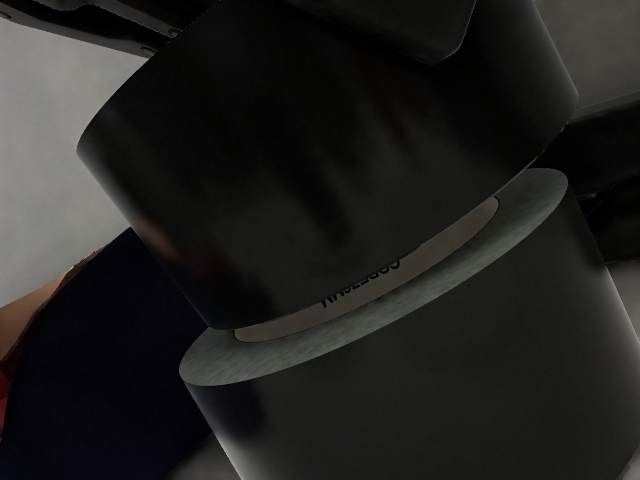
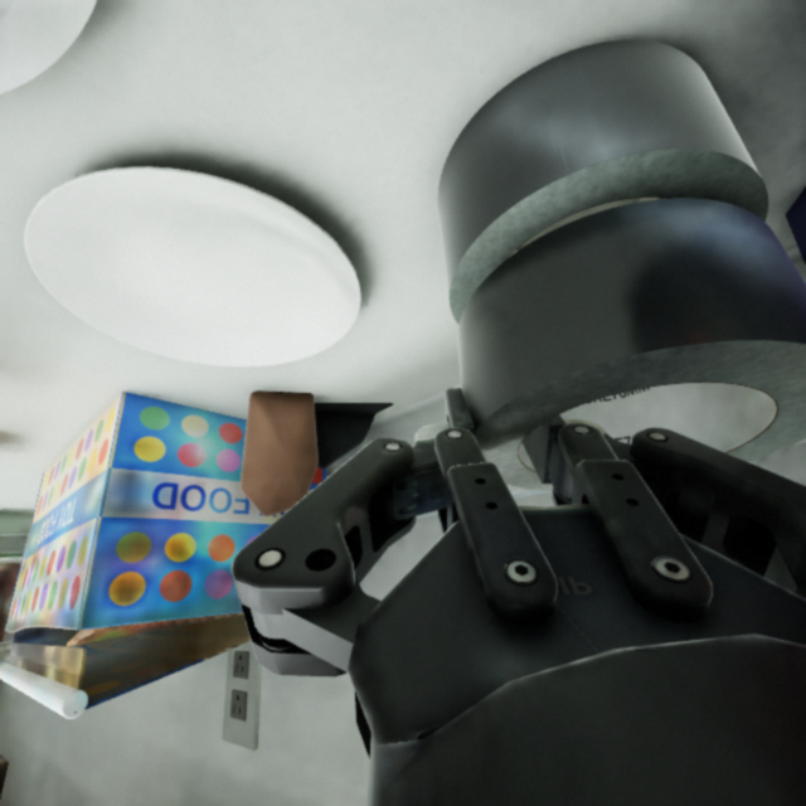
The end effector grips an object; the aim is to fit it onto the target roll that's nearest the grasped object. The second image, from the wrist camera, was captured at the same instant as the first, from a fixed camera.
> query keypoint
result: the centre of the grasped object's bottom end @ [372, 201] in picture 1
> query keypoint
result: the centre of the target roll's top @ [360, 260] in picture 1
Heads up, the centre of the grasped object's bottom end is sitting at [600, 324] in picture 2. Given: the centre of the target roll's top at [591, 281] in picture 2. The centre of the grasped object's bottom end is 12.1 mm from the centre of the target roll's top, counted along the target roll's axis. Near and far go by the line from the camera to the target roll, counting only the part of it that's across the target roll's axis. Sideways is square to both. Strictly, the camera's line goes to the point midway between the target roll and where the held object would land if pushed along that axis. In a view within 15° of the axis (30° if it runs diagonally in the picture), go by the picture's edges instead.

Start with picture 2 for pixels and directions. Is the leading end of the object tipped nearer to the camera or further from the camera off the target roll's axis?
Further
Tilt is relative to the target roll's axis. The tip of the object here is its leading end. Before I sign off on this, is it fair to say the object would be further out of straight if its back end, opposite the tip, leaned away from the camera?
No
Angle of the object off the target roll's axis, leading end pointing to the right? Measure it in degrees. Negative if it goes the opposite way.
0
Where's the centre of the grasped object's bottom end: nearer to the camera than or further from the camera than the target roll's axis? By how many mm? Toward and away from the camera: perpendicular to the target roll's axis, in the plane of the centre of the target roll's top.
Further, 13 mm
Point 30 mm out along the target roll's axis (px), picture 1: [308, 162]
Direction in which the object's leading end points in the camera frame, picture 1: [0.55, 0.81, 0.21]
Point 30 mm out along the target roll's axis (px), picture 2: [611, 349]
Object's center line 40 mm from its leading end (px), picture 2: [626, 413]
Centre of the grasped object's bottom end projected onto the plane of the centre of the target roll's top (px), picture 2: [593, 299]
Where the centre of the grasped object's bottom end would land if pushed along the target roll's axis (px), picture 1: [391, 238]
